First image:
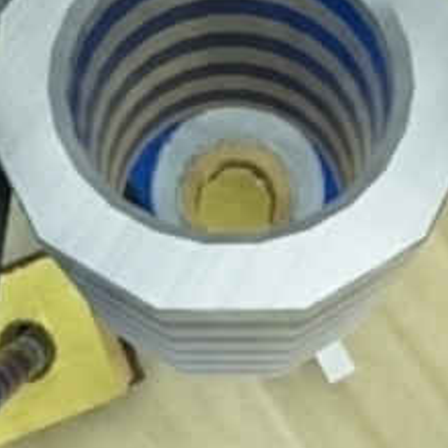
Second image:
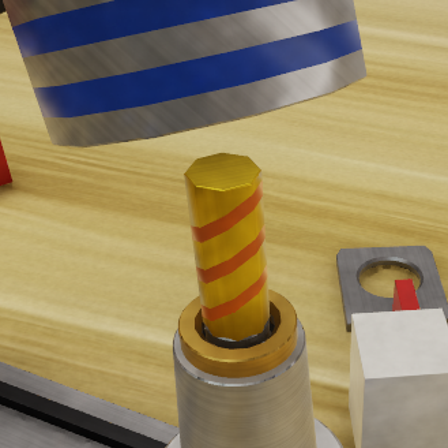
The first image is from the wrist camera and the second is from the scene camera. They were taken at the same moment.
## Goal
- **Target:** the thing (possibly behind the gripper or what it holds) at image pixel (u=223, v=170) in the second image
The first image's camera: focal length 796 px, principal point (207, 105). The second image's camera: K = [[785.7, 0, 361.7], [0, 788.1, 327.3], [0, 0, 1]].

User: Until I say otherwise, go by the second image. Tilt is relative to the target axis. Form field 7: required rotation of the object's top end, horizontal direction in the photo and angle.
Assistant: Right, 9°

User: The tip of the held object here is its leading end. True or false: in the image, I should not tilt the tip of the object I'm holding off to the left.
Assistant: False

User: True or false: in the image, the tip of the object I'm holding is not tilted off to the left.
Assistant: True

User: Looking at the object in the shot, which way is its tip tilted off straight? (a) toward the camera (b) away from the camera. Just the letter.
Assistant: a

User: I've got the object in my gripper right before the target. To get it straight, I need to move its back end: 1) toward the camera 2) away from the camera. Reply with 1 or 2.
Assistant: 1
